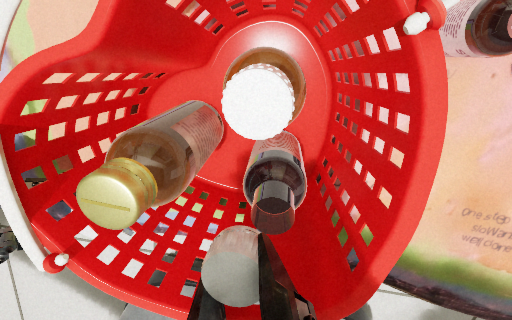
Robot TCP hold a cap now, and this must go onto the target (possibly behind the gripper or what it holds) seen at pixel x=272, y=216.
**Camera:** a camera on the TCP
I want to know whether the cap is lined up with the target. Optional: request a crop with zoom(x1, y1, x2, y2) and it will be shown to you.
zoom(170, 160, 310, 300)
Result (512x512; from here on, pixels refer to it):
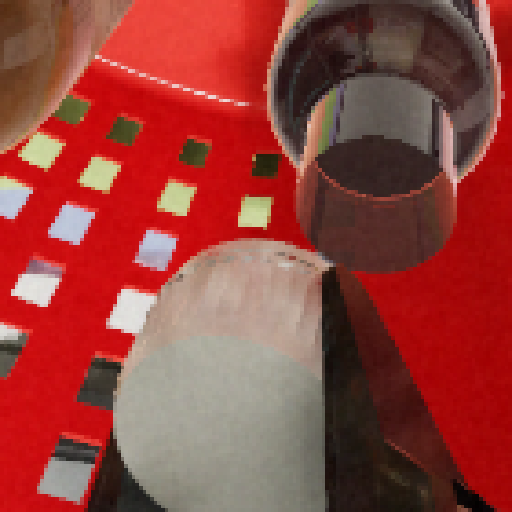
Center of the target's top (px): [375, 207]
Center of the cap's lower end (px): [266, 333]
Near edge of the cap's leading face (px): [278, 239]
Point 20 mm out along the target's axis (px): [370, 295]
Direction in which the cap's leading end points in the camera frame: [0.16, -0.30, 0.94]
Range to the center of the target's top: 14.6 cm
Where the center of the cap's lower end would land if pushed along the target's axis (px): [279, 269]
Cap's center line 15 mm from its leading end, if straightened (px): [249, 415]

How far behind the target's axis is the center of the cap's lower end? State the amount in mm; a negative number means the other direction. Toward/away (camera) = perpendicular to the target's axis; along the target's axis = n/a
14

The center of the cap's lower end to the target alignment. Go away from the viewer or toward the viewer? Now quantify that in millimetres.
14 mm toward

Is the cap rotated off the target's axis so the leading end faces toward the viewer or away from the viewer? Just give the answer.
Away

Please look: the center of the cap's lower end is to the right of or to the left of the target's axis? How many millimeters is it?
13 mm left

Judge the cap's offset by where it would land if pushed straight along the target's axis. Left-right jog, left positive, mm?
-13 mm

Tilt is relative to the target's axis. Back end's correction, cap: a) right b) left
a
